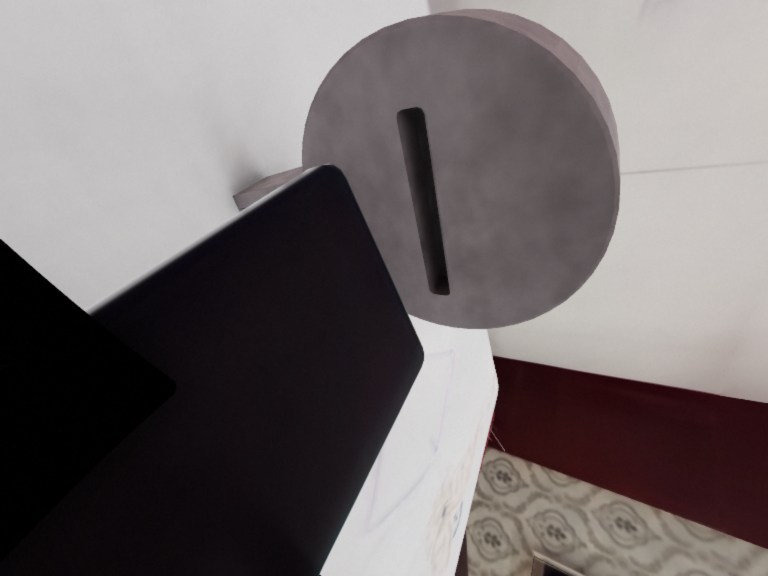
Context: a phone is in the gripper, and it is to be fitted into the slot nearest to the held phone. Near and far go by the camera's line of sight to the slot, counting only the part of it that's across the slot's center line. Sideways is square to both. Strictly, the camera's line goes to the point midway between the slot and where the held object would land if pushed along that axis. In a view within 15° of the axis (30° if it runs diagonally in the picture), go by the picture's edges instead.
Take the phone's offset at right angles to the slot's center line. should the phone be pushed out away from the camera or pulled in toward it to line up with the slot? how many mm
pulled in toward the camera, 2.0 mm
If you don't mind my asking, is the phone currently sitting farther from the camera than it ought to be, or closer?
farther
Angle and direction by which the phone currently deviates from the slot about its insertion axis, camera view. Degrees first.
9° counterclockwise
